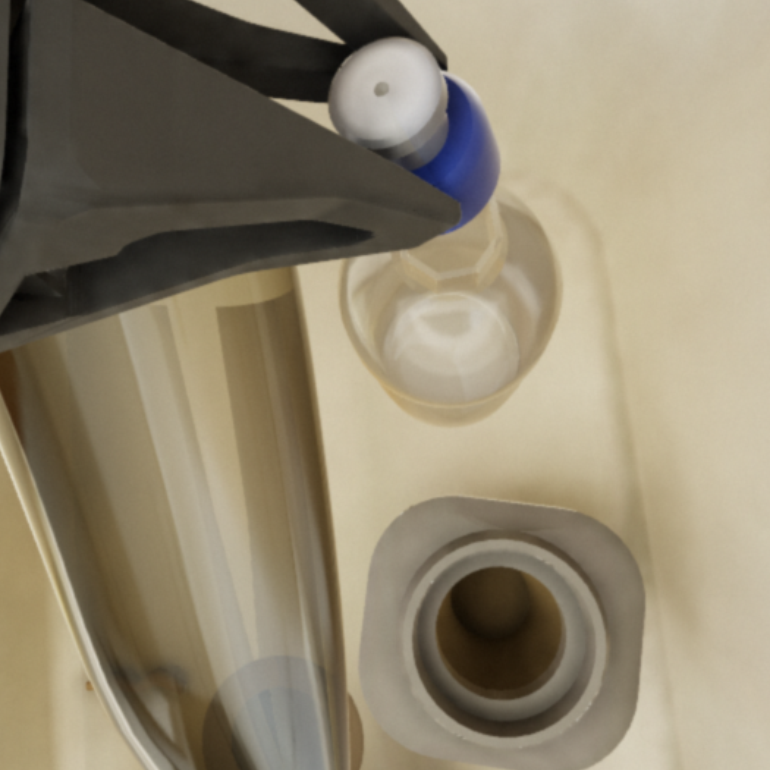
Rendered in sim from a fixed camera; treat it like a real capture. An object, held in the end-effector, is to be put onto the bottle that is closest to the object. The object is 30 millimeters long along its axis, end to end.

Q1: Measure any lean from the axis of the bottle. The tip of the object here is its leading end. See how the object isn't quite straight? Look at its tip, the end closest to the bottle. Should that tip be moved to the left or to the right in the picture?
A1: Left
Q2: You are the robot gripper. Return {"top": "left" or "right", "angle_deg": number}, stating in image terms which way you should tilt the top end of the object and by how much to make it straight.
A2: {"top": "right", "angle_deg": 13}
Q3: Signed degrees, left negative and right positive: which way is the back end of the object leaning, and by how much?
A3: -13°
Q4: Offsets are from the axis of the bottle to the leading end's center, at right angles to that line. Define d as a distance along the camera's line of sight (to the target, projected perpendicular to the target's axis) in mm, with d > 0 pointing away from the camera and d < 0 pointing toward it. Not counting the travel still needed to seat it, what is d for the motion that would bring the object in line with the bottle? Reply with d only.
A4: -10.2
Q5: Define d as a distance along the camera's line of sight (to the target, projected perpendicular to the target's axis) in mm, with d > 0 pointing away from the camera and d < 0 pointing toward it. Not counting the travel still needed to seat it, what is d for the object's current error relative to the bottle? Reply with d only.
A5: 10.2
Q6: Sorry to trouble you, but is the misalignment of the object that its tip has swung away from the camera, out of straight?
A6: No
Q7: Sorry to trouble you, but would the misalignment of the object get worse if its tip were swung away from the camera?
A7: No
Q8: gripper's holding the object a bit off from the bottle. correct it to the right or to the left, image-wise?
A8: to the right
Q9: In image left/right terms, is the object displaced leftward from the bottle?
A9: Yes
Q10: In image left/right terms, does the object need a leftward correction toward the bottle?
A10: No
